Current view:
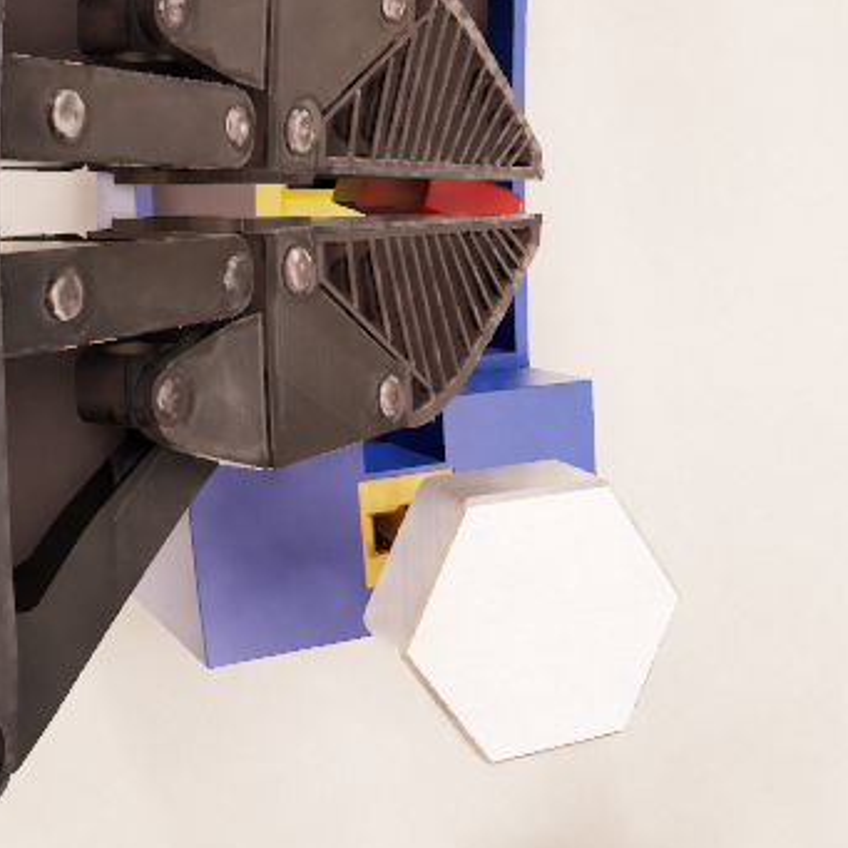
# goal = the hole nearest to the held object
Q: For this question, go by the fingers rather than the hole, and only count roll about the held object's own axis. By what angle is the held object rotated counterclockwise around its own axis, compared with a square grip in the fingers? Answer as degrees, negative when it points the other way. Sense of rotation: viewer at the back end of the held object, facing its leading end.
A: -19
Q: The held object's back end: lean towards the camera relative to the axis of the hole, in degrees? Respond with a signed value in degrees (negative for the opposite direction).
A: +1
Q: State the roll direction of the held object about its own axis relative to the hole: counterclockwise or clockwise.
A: Clockwise
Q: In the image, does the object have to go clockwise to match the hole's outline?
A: No.
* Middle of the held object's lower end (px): x=362, y=200
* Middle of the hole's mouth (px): x=321, y=173
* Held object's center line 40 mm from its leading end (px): x=468, y=202
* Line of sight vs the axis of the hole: 22°
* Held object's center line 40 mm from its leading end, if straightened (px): x=474, y=200
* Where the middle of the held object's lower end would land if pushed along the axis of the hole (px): x=321, y=200
